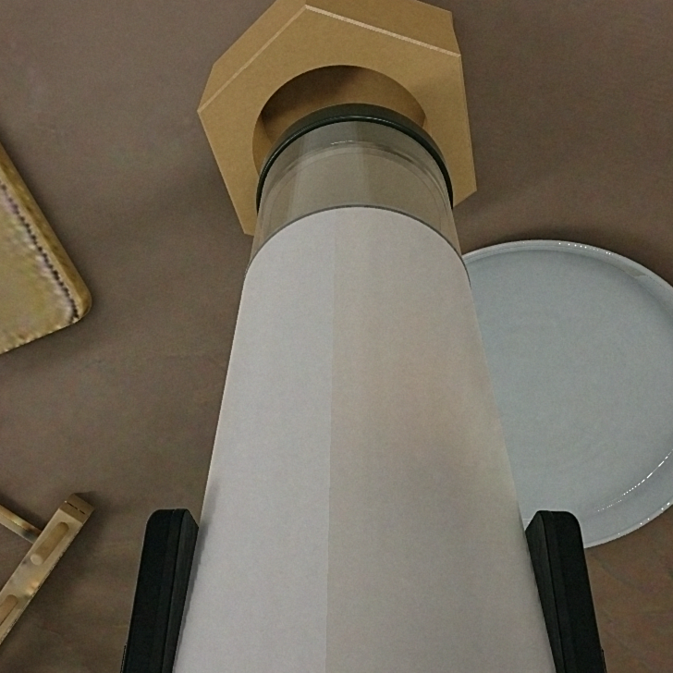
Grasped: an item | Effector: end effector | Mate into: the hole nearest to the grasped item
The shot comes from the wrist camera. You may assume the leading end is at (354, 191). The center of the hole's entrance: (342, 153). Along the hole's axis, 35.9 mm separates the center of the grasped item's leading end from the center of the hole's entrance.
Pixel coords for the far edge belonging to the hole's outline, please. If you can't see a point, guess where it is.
(342, 227)
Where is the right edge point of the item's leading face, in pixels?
(447, 191)
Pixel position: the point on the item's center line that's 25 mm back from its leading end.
(355, 230)
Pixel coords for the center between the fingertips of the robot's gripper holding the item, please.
(361, 500)
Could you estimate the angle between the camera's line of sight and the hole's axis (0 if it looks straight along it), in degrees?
29
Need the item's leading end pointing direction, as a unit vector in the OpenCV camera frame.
[0.00, -0.63, 0.78]
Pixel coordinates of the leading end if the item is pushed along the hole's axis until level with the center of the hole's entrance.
(354, 140)
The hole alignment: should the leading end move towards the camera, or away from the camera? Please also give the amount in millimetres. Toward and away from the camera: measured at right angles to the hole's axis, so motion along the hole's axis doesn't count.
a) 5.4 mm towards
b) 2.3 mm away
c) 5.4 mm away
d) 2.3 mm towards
c
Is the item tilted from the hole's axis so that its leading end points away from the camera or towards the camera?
away
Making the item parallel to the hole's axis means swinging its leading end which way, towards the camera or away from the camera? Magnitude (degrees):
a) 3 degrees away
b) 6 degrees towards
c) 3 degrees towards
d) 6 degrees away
c
